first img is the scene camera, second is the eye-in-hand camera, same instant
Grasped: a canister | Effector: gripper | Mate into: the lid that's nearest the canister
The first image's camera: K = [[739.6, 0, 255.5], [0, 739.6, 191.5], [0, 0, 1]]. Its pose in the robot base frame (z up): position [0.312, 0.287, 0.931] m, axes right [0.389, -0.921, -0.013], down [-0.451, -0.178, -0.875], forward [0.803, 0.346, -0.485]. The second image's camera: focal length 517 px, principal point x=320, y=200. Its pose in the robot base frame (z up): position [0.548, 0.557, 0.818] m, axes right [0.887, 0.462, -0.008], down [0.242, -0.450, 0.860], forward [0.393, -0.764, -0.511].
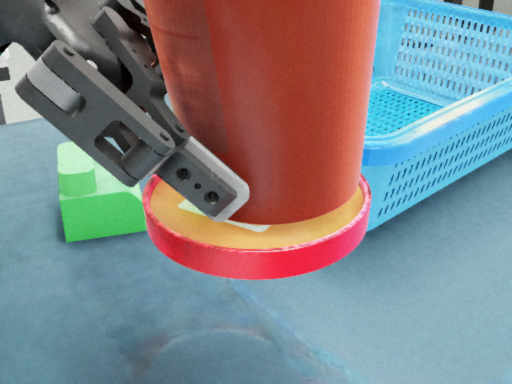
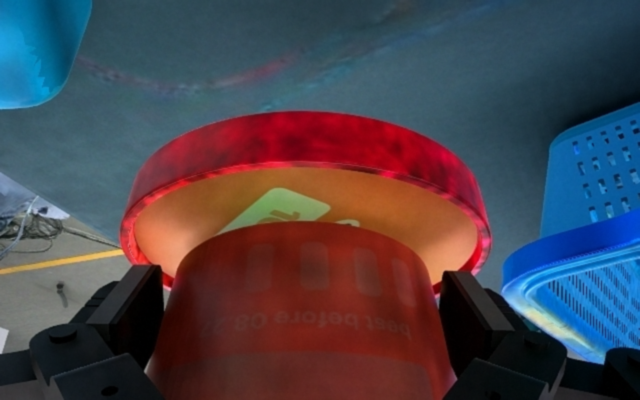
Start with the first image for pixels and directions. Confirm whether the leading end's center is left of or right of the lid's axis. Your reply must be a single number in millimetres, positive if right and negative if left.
9.9
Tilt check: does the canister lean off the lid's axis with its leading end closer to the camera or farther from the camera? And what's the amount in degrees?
1° closer
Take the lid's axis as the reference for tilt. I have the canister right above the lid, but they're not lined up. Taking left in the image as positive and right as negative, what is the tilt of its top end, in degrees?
4°
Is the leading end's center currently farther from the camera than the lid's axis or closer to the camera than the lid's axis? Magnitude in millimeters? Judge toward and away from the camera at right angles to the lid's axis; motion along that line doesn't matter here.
0.3 mm closer
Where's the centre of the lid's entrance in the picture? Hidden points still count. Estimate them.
x=256, y=189
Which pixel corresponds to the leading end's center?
x=276, y=183
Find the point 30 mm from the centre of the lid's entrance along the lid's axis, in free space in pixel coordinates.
x=255, y=135
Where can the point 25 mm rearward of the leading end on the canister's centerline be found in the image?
x=273, y=138
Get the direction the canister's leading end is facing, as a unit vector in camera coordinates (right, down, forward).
[0.08, 0.88, 0.47]
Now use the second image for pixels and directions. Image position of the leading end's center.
x=303, y=284
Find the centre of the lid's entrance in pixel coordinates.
x=306, y=263
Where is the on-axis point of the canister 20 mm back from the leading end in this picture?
x=302, y=342
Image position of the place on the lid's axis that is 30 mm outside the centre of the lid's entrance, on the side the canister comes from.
x=304, y=357
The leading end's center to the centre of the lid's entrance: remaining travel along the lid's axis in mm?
3.2 mm
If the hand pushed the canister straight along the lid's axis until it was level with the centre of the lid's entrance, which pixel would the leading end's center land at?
x=303, y=275
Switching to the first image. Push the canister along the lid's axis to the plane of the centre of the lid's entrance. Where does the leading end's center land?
x=276, y=189
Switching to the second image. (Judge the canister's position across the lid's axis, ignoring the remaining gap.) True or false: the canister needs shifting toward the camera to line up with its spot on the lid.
True
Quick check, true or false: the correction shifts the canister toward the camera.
True
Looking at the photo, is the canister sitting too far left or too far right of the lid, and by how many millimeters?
Too far left, 0.9 mm
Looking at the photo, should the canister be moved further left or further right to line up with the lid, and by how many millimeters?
Further right, 0.9 mm
